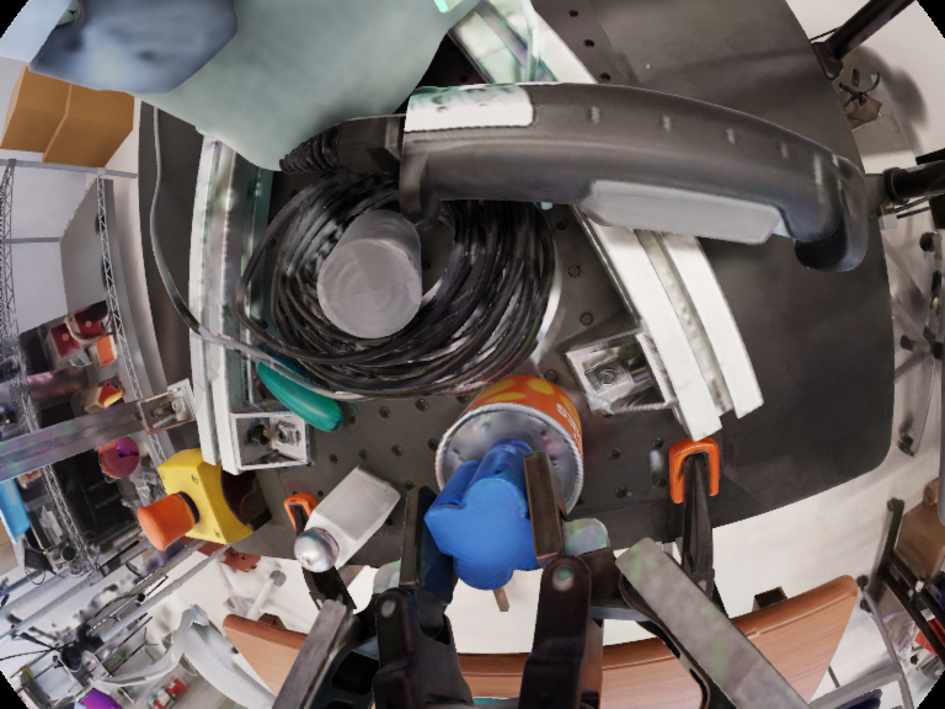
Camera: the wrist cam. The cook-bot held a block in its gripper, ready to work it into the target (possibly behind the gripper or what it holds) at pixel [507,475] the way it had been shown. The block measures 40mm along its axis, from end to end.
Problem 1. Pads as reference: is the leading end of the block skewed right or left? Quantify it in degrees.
left, 0.2°
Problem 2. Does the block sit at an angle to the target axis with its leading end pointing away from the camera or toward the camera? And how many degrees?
away, 4.8°
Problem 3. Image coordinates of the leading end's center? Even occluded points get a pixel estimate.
(505, 487)
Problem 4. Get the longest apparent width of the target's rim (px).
133 px
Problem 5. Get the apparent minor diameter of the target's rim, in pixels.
117 px
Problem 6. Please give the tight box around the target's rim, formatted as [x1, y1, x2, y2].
[442, 411, 574, 529]
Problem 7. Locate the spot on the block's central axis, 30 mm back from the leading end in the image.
(493, 524)
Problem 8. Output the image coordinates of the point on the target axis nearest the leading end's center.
(503, 486)
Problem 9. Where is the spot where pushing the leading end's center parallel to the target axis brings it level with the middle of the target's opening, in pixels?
(509, 477)
